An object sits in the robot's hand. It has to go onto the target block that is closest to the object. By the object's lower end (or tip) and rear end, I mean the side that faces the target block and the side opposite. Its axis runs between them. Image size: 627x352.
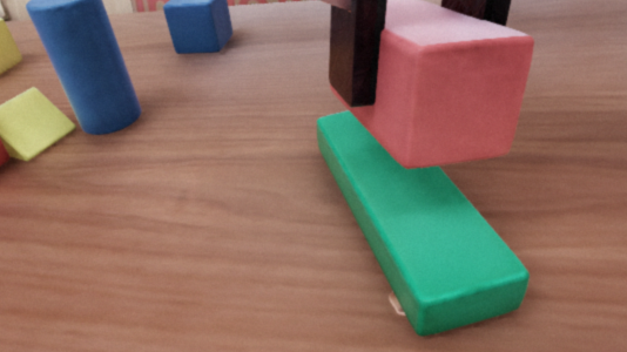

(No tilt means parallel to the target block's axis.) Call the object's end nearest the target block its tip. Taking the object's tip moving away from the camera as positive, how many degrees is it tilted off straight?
-9°

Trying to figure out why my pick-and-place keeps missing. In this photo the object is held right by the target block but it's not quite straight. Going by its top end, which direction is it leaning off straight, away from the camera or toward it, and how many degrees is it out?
Away from the camera, 9°

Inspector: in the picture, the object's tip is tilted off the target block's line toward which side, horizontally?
Left

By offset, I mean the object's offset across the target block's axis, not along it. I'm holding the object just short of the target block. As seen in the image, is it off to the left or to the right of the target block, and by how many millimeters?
To the right, 1.3 mm

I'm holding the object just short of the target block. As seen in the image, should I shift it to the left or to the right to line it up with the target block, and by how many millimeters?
To the left, 1.3 mm

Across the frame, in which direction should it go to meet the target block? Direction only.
left

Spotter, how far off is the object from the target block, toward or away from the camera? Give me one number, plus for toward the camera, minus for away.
-5.5 mm

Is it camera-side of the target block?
No.
